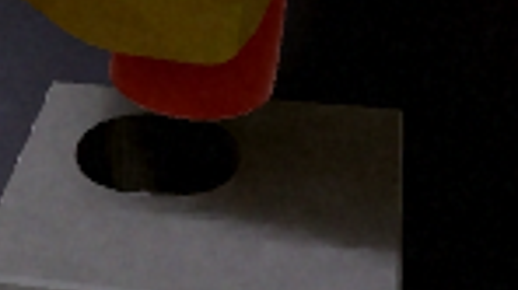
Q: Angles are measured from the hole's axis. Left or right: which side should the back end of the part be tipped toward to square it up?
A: Left
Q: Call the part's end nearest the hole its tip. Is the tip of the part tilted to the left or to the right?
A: The tip is tilted to the left.
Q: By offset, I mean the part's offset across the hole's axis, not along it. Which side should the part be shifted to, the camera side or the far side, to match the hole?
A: The far side, 3.6 mm.
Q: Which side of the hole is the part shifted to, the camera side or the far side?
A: The camera side, 3.6 mm.
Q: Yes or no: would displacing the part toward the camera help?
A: No
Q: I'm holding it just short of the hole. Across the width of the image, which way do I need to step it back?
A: To the left.
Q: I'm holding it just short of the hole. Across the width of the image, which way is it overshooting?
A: To the right.
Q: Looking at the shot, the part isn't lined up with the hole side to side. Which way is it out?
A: Right
